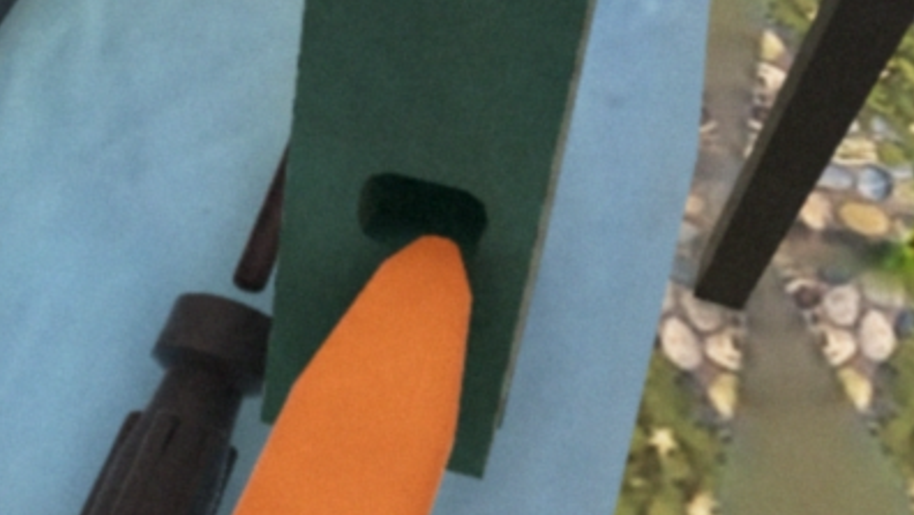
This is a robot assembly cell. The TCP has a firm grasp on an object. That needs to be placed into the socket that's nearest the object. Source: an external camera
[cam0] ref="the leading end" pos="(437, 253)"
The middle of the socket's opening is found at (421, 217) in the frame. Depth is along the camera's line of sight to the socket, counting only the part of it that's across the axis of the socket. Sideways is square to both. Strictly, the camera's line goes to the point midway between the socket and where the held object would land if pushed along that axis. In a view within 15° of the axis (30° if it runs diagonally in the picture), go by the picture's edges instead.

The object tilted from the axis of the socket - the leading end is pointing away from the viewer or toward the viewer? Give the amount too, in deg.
toward, 5.4°
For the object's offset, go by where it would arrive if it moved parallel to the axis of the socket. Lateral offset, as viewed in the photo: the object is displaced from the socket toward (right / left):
Right
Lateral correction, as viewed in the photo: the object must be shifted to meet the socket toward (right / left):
Left
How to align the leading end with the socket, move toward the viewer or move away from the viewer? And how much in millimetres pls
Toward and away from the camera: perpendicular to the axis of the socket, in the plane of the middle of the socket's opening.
toward, 3 mm
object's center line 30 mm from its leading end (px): (367, 429)
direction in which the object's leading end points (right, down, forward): [0.16, -0.49, 0.86]
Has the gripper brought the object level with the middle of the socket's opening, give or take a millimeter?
yes
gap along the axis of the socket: 1 mm
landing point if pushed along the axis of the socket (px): (439, 250)
